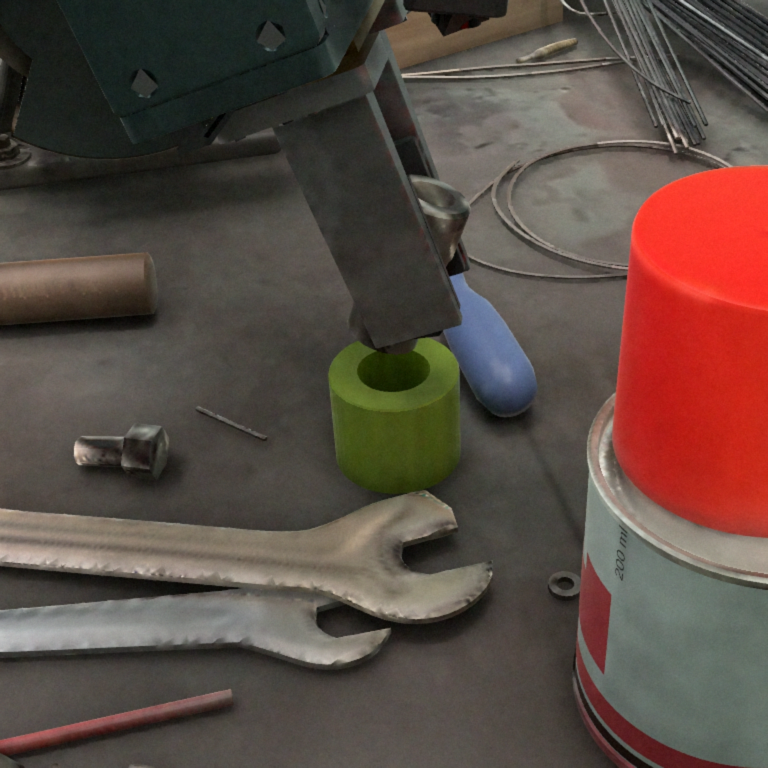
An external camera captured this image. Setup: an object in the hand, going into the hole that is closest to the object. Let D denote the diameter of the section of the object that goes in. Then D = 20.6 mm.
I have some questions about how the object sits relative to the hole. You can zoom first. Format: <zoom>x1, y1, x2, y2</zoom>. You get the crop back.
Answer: <zoom>220, 120, 560, 460</zoom>
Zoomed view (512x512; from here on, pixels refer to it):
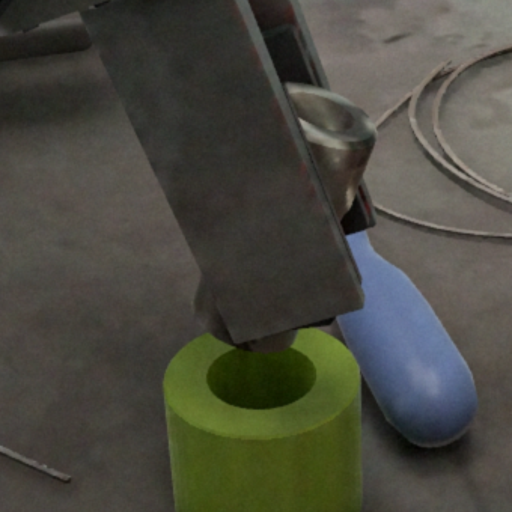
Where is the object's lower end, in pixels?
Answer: (243, 319)
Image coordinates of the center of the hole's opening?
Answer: (261, 375)
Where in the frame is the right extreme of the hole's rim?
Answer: (317, 372)
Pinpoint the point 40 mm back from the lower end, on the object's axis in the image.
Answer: (313, 132)
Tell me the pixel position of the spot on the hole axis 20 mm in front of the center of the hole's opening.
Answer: (256, 290)
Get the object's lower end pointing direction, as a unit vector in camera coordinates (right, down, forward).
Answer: [-0.30, 0.78, 0.54]
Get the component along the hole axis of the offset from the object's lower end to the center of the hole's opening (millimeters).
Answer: 19.9 mm
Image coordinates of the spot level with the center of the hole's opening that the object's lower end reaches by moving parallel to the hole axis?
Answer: (249, 405)
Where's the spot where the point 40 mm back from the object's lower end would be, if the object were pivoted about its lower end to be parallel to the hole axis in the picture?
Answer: (231, 127)
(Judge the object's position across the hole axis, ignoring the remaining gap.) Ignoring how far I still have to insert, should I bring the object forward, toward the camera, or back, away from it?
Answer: I should bring it back.
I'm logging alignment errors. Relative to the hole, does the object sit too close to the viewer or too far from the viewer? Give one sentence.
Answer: It sits too close to the viewer.
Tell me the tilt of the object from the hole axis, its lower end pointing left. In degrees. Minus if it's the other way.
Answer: 21
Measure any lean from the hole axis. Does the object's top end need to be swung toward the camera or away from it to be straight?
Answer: The top end needs to be swung toward the camera.
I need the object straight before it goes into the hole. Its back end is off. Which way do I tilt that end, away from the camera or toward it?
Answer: Toward the camera.
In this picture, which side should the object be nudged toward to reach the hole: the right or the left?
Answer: It should be nudged toward the right.
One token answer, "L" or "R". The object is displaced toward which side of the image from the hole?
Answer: L
